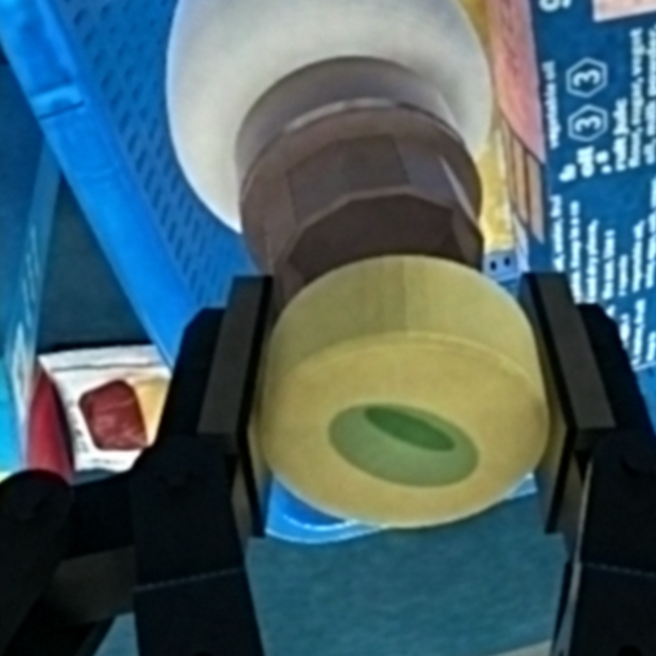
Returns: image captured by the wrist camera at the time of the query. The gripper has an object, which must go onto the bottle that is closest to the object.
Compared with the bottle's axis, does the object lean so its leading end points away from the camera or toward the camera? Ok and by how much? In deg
5 degrees away

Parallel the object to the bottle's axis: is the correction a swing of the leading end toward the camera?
yes

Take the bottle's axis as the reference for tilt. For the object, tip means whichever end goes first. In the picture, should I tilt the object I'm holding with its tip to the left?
Yes

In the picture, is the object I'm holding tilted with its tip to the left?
No

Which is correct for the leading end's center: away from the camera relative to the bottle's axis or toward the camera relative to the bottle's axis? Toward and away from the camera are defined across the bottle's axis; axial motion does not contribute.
away

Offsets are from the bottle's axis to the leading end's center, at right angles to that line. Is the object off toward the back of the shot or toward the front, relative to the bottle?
Toward the back
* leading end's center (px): [401, 356]
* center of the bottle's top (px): [381, 275]
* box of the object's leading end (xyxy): [269, 250, 532, 443]
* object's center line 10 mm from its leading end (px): [403, 405]
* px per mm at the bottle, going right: 6.4
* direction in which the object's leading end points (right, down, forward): [0.02, -0.67, 0.75]
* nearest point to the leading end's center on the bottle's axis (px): [397, 331]
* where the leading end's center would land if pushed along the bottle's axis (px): [385, 300]
